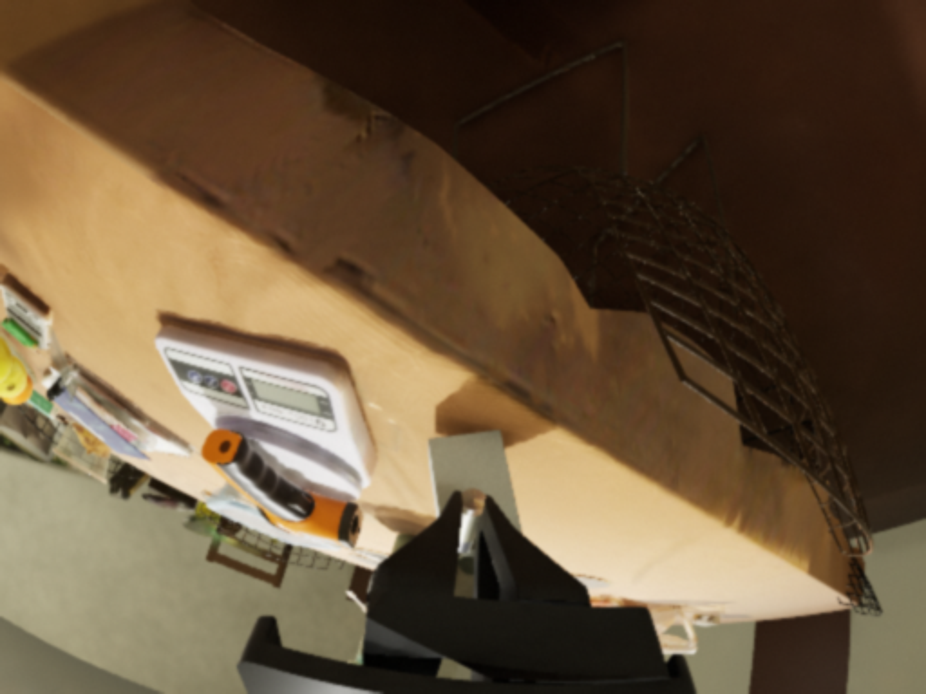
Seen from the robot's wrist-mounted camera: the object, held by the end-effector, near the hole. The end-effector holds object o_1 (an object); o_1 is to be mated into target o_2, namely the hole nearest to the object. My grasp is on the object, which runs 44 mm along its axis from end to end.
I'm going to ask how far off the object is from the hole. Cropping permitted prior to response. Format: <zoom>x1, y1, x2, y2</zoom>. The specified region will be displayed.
<zoom>320, 470, 510, 660</zoom>
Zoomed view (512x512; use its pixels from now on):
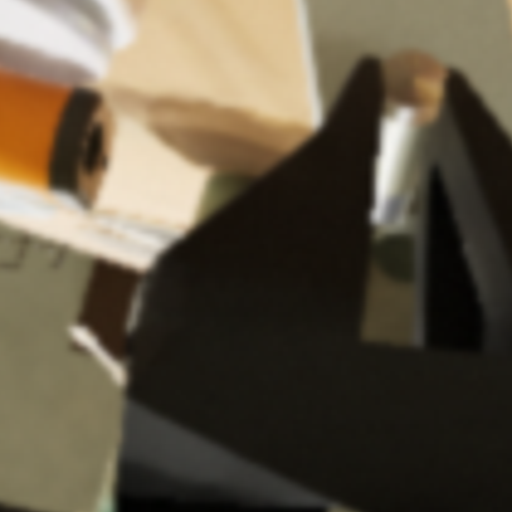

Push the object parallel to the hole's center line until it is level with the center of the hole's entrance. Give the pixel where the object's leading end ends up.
[367, 232]

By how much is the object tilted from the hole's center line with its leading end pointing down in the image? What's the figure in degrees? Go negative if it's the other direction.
+13

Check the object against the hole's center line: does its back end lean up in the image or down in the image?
up

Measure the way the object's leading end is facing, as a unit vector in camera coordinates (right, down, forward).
[-0.11, 0.73, 0.68]

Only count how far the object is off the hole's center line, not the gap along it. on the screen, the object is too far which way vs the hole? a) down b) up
b

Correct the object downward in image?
Yes

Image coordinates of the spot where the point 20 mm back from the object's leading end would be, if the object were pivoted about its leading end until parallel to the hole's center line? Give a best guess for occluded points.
[386, 181]

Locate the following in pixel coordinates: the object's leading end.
[378, 202]

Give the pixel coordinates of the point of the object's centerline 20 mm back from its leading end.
[392, 154]

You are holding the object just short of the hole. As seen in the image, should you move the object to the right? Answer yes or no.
Yes

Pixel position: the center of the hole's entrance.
[407, 249]

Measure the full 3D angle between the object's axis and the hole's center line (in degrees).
13
